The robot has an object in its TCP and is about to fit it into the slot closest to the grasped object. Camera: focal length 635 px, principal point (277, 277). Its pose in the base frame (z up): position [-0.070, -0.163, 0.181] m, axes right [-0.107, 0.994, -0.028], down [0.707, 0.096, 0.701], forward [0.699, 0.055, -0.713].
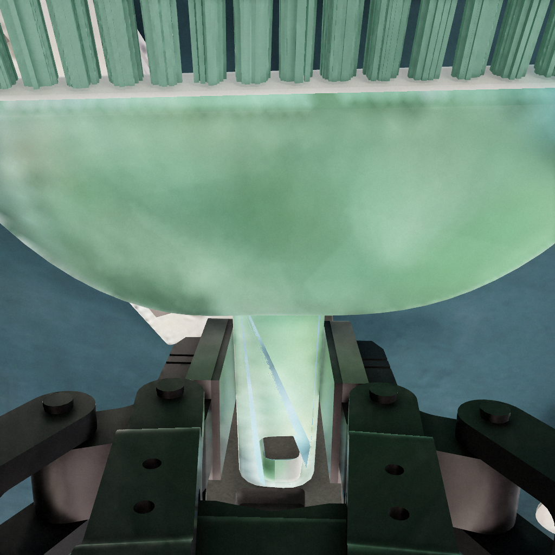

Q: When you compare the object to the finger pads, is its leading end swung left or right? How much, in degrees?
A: 0.2 deg left
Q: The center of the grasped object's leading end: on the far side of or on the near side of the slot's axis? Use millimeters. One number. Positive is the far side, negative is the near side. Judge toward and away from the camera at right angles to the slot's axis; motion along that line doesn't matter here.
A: -1.8
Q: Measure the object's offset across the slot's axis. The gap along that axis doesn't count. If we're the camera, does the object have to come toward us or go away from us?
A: away from us
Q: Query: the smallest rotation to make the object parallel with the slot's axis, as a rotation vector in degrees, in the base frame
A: [0, 3, 2]
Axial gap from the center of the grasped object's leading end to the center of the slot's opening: 19.9 mm
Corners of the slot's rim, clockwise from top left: (236, 487), (304, 488), (305, 516), (234, 516)
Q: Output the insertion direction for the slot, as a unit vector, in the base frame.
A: [0.99, 0.13, 0.00]
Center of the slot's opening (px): (270, 502)
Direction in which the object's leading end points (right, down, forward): [-0.01, 0.75, 0.66]
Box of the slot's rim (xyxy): [234, 487, 305, 516]
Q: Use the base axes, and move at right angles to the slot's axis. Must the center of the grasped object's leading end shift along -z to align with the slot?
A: Yes
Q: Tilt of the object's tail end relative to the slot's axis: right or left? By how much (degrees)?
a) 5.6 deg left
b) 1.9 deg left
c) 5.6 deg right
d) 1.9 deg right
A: d
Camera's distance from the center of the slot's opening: 22.1 cm
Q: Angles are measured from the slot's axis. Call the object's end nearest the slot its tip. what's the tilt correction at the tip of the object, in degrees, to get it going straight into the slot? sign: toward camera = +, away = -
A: -3.0°
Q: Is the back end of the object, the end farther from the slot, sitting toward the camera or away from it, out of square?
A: Away from it
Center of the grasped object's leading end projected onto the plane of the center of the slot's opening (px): (279, 506)
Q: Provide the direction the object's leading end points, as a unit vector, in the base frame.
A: [0.99, 0.10, 0.05]
